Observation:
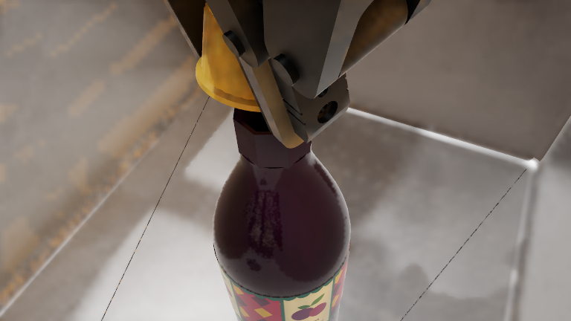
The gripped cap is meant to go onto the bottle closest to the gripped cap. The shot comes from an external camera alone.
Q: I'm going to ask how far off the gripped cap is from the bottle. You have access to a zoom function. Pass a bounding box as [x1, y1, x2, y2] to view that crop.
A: [120, 20, 350, 250]
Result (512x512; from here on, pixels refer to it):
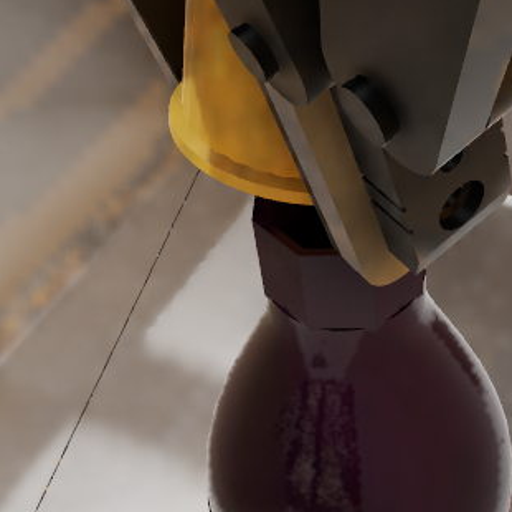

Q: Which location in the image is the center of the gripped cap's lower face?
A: (299,128)

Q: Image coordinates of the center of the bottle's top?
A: (338,194)

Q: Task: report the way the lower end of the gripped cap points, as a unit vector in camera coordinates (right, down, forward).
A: [-0.16, 0.74, 0.66]

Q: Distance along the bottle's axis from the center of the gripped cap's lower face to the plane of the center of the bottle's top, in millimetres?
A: 16 mm

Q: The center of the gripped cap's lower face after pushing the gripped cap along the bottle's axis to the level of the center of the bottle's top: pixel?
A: (308,215)

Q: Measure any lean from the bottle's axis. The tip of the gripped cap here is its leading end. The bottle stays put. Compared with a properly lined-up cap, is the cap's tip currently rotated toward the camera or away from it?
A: The tip is rotated 7° toward the camera.

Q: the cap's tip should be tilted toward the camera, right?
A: no

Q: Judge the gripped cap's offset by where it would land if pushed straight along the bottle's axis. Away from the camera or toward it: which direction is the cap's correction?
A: Away from the camera.

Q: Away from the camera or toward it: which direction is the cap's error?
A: Toward the camera.

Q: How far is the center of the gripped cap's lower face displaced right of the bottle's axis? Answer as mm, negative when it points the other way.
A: -5

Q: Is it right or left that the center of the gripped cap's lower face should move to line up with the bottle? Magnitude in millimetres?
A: right, 5 mm
